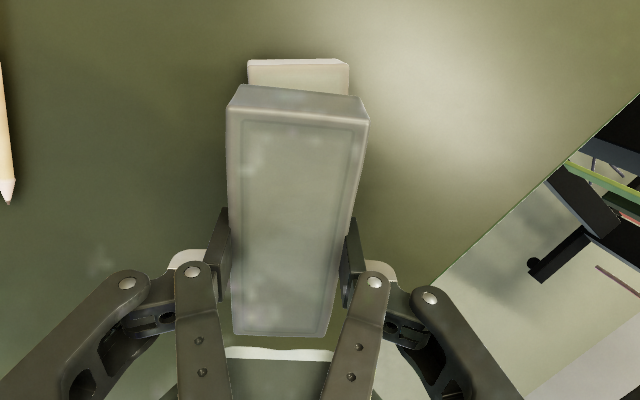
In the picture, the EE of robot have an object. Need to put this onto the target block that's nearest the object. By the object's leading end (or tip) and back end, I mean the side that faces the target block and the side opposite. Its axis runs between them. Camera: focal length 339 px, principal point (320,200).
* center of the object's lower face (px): (289,212)
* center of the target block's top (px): (302,184)
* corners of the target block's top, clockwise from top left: (247,65), (351,64), (341,267), (265,275)
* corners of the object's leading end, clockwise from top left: (239,81), (360,95), (322,297), (241,293)
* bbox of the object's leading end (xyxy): [239, 81, 360, 297]
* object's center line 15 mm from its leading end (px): (288,231)
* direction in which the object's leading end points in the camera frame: [-0.04, -0.56, 0.83]
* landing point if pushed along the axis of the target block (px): (286,195)

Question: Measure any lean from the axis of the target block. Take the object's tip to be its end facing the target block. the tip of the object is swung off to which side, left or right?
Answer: right

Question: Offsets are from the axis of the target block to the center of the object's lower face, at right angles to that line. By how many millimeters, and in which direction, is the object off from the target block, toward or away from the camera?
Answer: 4.4 mm away from the camera

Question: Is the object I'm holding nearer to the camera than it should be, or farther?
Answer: It's farther than it should be.

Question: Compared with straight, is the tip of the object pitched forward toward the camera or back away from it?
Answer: The tip is pitched forward toward the camera.

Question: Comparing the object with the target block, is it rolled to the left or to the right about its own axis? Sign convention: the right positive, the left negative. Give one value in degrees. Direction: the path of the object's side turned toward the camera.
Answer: 6

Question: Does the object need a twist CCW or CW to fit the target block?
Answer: It needs a 6° twist CCW.
